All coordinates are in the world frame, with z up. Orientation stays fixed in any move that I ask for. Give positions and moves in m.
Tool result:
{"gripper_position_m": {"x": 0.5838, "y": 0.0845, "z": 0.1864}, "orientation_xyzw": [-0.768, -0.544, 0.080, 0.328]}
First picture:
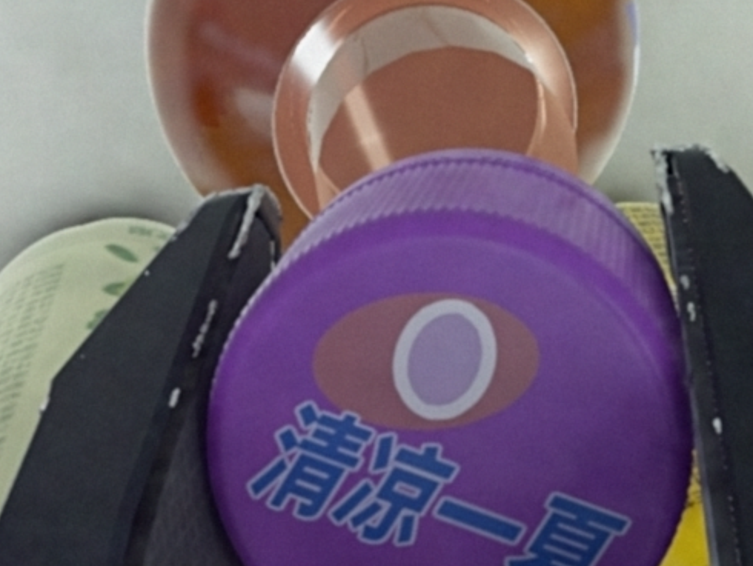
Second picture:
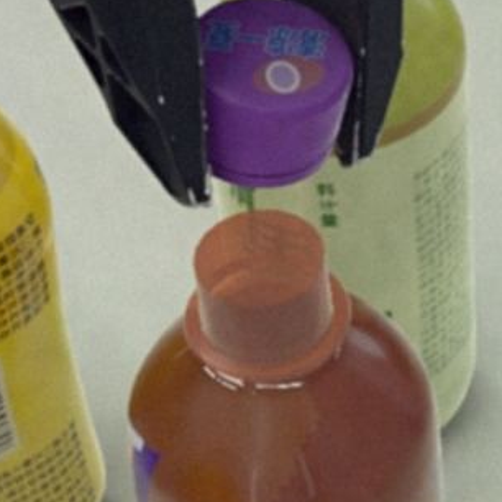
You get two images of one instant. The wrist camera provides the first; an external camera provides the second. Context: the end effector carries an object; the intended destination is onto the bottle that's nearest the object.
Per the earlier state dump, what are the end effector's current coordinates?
{"x": 0.5838, "y": 0.0845, "z": 0.1864}
